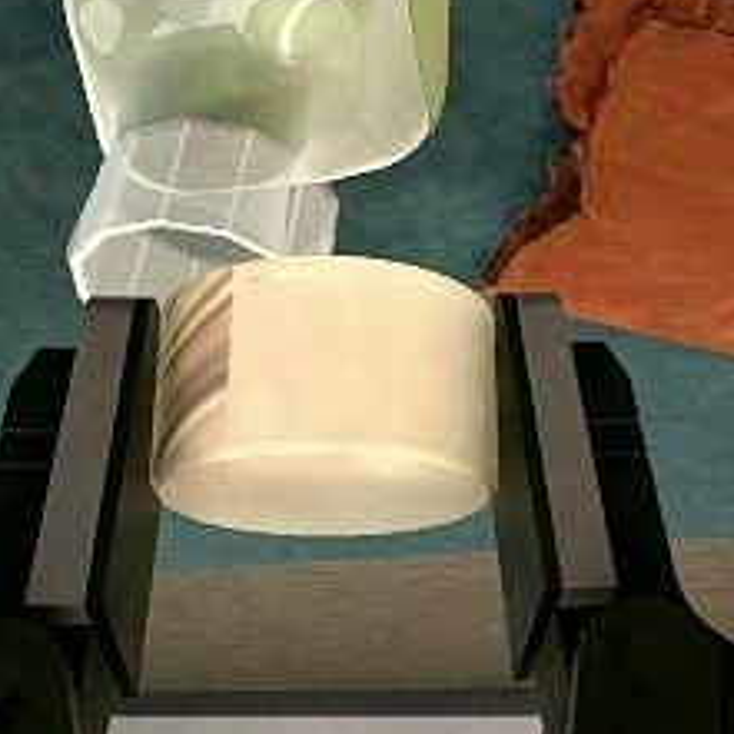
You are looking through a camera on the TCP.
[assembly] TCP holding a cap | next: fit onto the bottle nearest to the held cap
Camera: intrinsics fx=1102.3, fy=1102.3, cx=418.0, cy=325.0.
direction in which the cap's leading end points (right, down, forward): [-0.01, -0.92, 0.40]

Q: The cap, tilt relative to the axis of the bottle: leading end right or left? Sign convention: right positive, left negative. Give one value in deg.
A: -8

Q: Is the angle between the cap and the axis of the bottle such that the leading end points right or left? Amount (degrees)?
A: left, 8 deg

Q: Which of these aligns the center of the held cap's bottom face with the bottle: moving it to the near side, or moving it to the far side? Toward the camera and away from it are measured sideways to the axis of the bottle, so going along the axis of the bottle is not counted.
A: far side
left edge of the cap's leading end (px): [159, 318]
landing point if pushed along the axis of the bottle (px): [341, 260]
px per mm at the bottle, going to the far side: 4.1
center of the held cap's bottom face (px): [329, 330]
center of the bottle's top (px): [198, 298]
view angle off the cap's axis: 67 deg

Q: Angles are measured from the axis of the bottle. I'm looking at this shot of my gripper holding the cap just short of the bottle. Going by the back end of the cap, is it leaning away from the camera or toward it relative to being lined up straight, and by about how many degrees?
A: Away from the camera, 8°
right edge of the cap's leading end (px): [489, 342]
